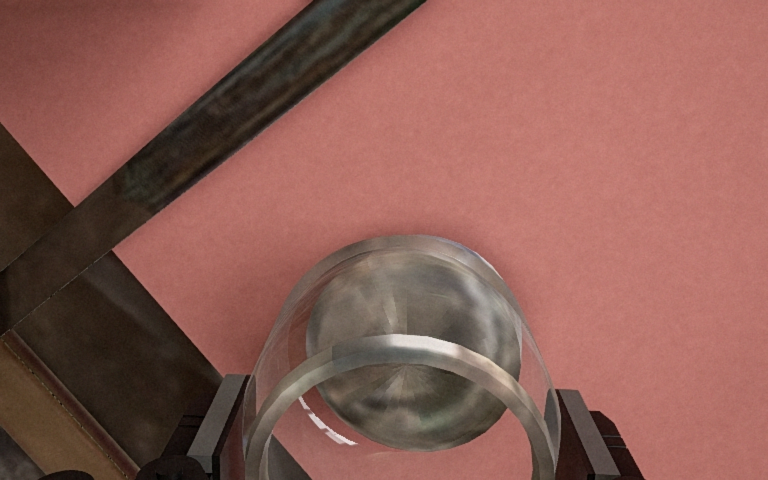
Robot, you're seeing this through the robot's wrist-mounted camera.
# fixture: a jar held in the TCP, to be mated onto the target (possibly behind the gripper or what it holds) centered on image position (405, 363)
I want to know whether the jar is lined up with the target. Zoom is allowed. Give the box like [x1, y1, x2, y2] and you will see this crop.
[220, 110, 590, 480]
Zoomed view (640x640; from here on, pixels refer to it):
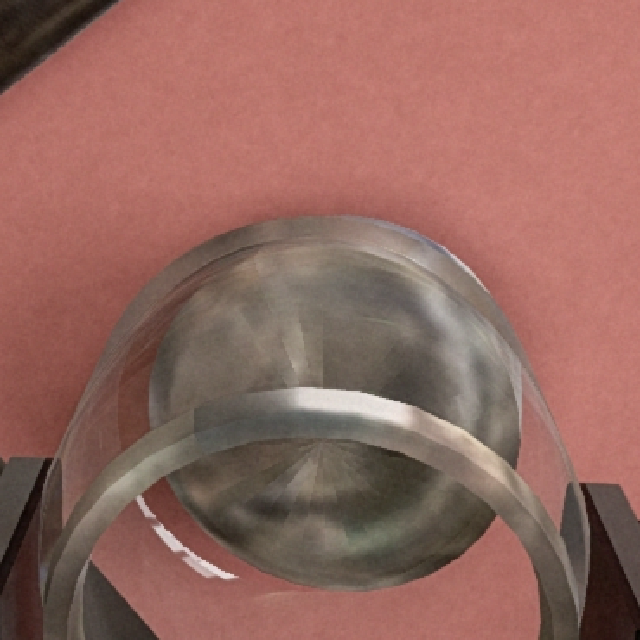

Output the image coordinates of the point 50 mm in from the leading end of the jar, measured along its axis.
(310, 592)

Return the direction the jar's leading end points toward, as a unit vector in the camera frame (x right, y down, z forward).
[0.03, -0.29, 0.96]

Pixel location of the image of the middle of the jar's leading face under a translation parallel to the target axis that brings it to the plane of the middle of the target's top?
(321, 401)

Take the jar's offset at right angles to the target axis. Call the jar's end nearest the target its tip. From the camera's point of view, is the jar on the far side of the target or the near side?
The near side

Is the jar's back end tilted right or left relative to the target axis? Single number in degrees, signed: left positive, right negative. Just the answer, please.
-10

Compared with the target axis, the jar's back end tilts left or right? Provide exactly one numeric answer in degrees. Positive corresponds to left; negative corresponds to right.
-10
